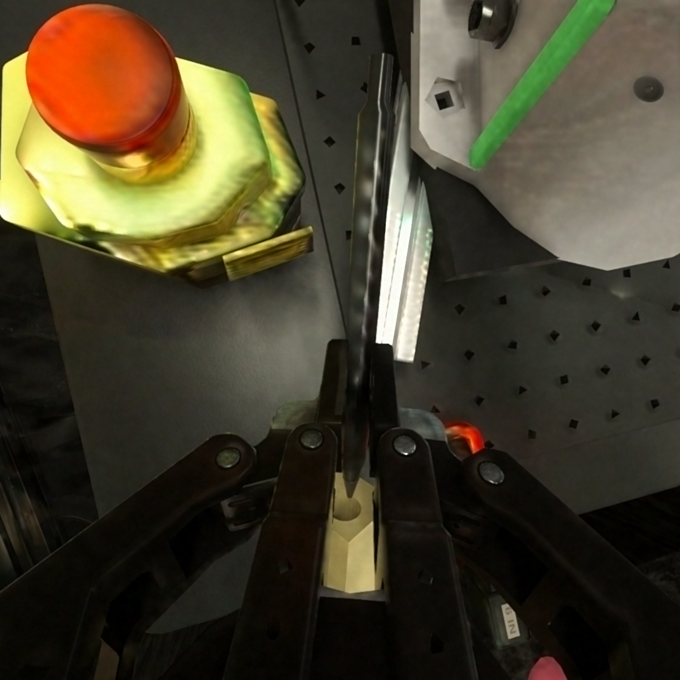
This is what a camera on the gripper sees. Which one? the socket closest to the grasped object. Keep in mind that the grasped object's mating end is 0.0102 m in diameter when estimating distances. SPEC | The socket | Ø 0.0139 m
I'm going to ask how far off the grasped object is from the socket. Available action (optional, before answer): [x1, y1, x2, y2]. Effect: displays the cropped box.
[280, 380, 460, 560]
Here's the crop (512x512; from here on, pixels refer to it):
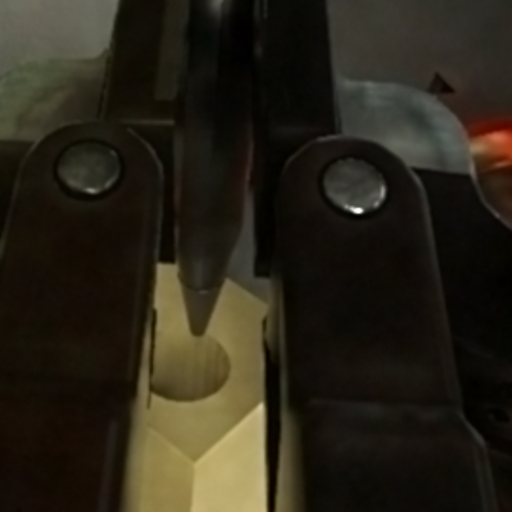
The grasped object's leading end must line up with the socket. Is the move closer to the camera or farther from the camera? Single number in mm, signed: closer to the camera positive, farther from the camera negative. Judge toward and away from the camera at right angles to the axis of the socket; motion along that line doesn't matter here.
-3
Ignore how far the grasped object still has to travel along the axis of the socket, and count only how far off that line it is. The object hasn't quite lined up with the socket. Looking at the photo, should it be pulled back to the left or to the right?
It should be pulled back to the left.
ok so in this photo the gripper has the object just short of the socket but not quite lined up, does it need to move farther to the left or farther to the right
farther to the left
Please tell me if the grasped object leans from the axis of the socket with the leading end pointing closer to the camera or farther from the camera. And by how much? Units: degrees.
farther, 0.4°
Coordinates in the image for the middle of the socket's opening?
(182, 363)
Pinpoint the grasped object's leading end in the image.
(197, 331)
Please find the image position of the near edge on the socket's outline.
(179, 402)
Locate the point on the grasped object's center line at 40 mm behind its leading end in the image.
(215, 82)
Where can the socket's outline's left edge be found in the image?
(133, 358)
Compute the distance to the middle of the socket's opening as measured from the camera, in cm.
17.6 cm
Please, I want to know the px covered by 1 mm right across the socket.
7.0
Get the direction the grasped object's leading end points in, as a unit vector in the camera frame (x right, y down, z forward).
[-0.05, 0.92, 0.39]
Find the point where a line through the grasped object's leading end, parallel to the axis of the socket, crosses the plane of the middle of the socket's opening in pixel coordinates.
(193, 381)
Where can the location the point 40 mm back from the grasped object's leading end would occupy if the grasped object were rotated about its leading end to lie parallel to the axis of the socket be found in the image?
(216, 81)
